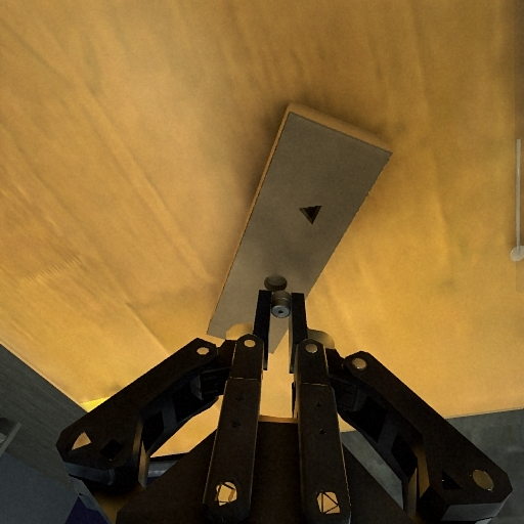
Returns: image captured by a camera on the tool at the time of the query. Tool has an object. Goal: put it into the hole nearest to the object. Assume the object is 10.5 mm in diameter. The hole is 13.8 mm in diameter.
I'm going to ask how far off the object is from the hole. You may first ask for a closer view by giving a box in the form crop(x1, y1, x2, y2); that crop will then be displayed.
crop(230, 240, 340, 350)
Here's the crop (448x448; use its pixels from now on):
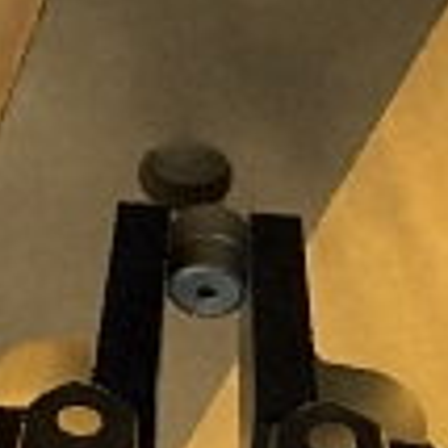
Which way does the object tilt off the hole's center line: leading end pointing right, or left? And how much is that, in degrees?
0 degrees
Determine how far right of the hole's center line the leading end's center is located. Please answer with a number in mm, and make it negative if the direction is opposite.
+4
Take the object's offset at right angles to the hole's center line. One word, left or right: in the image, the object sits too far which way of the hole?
right
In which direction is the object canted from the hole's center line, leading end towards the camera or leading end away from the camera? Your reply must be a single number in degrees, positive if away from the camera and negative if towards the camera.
-5
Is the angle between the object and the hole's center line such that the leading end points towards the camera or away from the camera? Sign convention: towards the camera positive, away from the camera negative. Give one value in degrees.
+5
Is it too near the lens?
Yes
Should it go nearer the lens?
No
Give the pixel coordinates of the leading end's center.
[210, 230]
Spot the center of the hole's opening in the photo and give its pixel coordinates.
[185, 177]
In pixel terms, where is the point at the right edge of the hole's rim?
[232, 180]
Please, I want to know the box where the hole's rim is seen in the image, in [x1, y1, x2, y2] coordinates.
[138, 139, 232, 213]
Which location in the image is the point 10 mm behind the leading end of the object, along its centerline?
[206, 288]
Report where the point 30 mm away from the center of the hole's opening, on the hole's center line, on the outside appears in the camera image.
[173, 325]
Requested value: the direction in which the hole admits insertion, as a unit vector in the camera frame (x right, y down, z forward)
[0.08, -0.58, 0.81]
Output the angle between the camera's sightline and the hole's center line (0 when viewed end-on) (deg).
40
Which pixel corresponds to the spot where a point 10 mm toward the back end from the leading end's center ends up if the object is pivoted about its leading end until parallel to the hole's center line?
[207, 283]
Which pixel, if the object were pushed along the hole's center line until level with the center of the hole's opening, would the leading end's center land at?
[214, 144]
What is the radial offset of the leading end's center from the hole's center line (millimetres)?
7
